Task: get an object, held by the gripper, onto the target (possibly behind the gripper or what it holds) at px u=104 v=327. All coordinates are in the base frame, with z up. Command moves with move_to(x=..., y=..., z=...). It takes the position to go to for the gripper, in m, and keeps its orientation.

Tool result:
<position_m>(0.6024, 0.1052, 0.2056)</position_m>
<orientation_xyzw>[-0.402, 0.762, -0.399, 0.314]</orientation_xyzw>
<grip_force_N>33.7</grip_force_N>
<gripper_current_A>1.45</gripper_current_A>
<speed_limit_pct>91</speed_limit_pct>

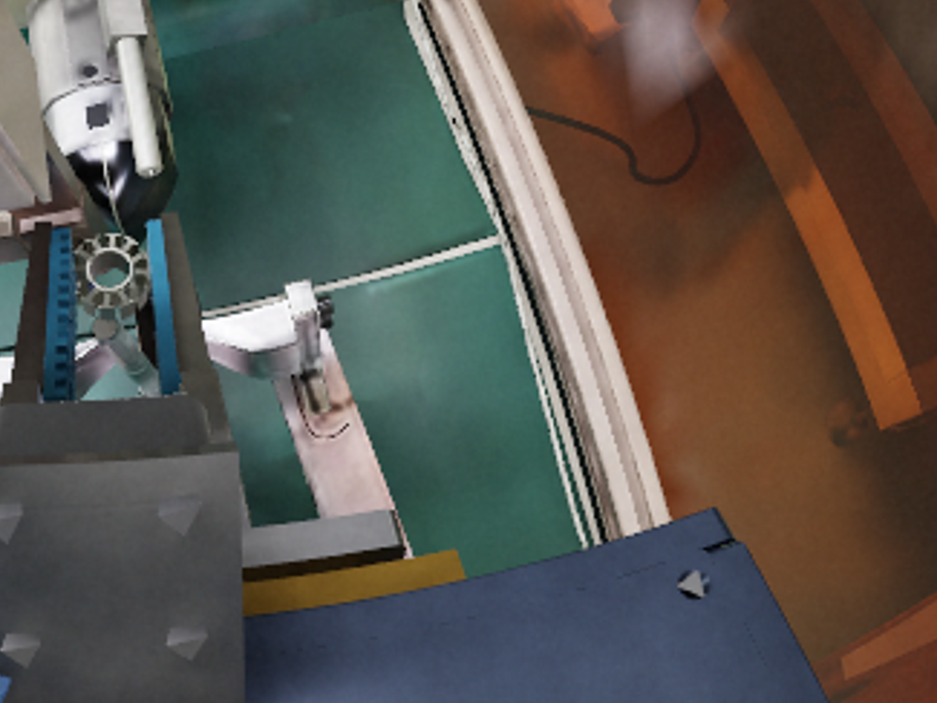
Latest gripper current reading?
1.45 A
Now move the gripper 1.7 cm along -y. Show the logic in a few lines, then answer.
Now at (0.6024, 0.1052, 0.2056)
Move by (0.0000, -0.0170, 0.0000)
x: 0.6024 + 0.0000 = 0.6024
y: 0.1052 - 0.0170 = 0.0882
z: 0.2056 + 0.0000 = 0.2056
Answer: move_to(x=0.6024, y=0.0882, z=0.2056)
